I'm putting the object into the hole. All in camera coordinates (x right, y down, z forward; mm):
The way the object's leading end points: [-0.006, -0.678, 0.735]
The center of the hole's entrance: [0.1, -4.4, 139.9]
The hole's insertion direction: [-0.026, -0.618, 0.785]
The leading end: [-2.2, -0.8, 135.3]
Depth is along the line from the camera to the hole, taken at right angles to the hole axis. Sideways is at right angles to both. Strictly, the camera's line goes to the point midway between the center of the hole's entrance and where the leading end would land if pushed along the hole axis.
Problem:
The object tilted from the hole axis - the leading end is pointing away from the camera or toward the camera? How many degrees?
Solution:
4° toward
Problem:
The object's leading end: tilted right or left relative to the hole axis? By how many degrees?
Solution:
1° right
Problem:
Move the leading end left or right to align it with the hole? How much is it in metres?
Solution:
0.0024 m right
